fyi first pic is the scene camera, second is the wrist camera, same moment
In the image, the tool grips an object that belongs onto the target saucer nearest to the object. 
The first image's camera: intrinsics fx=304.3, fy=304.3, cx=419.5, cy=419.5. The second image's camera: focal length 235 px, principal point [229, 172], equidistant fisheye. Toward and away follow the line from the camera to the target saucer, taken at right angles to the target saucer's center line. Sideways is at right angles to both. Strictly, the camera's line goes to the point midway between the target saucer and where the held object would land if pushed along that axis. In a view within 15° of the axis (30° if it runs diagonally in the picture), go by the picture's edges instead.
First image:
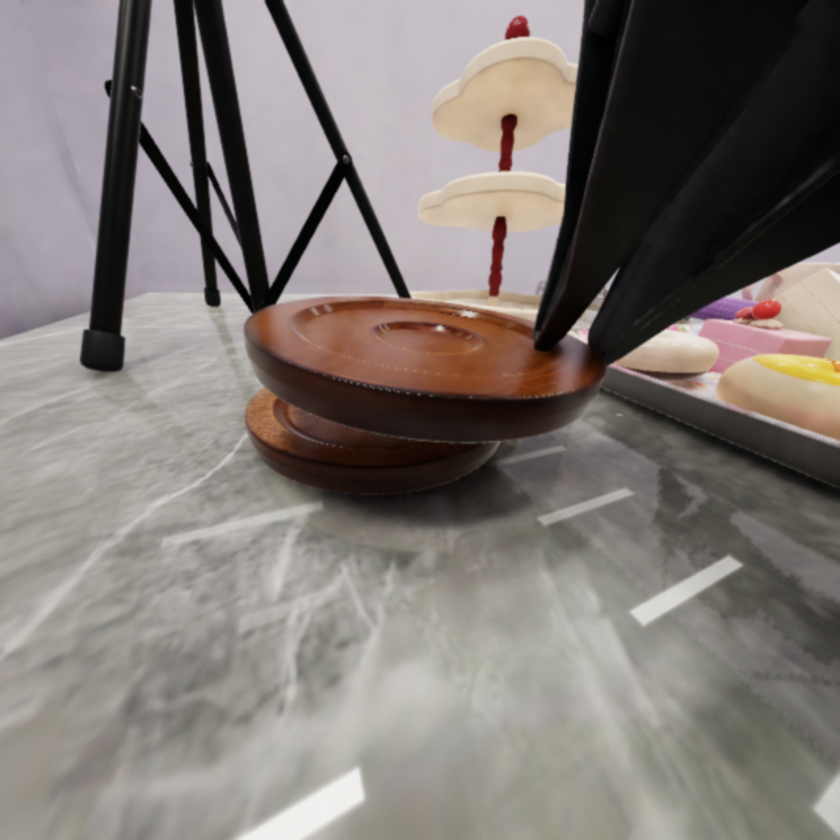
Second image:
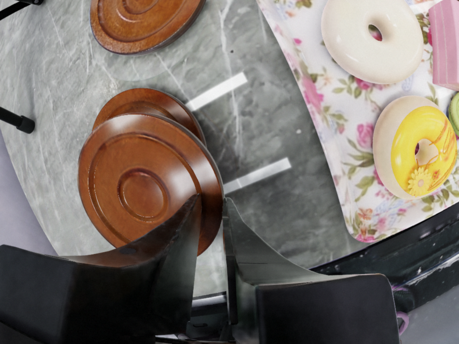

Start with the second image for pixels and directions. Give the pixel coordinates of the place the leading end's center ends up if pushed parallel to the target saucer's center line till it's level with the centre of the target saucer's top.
[161, 182]
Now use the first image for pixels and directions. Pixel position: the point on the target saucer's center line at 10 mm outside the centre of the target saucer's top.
[381, 374]
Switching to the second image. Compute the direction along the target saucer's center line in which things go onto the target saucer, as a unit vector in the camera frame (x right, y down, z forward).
[0.19, -0.28, 0.94]
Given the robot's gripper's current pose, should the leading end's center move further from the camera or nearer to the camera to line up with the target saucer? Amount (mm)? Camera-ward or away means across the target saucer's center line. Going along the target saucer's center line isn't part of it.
8.5 mm further
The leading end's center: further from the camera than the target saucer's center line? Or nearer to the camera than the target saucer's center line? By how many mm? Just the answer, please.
8.5 mm nearer
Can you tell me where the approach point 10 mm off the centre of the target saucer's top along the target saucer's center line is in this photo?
[132, 161]
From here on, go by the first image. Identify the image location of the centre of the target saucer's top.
[381, 394]
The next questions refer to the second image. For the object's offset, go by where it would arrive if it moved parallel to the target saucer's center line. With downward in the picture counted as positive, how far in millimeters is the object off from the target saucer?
+25.6 mm
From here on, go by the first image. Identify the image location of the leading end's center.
[424, 356]
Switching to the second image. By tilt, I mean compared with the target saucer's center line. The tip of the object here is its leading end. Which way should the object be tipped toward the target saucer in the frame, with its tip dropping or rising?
dropping
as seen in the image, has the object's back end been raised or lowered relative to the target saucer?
it's been lowered.
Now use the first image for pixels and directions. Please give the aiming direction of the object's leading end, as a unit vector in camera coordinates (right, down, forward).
[-0.10, 0.86, 0.50]
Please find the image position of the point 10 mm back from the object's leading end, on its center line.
[428, 328]
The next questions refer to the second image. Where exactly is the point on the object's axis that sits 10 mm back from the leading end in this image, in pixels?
[139, 198]
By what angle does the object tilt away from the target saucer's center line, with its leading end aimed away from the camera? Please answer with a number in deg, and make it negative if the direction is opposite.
2.0
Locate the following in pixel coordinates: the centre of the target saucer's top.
[138, 158]
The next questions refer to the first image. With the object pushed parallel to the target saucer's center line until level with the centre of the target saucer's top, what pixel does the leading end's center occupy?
[421, 416]
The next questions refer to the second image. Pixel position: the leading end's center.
[146, 193]
